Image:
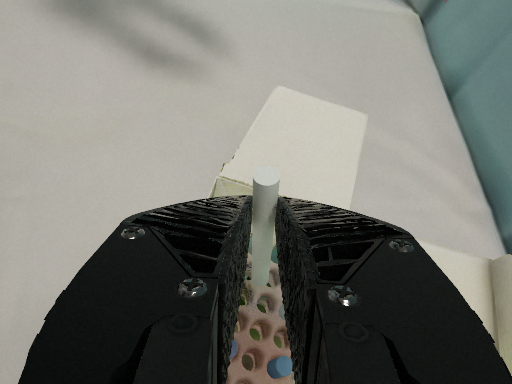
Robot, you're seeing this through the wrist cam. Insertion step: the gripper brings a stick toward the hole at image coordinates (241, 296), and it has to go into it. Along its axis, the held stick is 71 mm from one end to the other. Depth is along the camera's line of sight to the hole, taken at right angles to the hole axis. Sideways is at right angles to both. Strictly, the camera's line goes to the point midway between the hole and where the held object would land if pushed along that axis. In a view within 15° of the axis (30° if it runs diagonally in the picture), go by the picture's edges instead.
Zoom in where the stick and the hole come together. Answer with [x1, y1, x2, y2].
[200, 230, 300, 330]
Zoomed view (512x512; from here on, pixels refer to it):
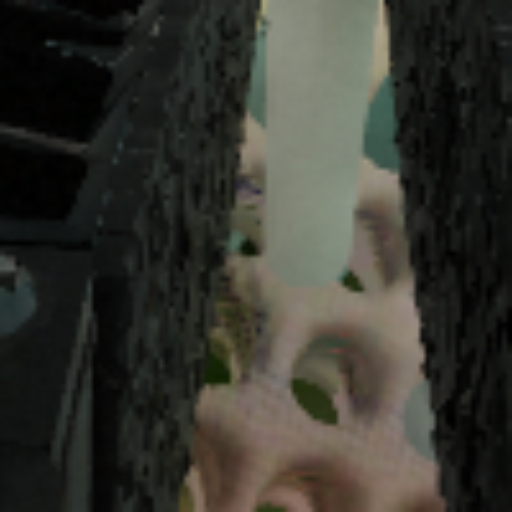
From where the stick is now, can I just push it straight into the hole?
Not yet. Tilt the stick's rear end 12 deg to the right and 5 deg nearer to the camera, pivoting on its leading end. Shift the stick 3.3 mm to the left and 5.3 mm nearer to the camera. Then push it straight in.
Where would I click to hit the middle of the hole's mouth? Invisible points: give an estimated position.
[214, 340]
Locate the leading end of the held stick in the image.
[307, 250]
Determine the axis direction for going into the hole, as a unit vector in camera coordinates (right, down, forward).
[-0.17, 0.50, 0.85]
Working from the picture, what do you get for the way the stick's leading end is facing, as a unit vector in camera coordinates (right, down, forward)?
[-0.02, 0.65, 0.76]
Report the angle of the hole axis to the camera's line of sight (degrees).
15 deg
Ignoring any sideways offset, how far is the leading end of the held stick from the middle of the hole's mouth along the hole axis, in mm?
22.0 mm
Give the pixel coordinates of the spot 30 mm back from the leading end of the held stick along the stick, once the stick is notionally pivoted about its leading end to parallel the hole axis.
[375, 138]
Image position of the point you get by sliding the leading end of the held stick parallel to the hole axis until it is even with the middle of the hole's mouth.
[268, 312]
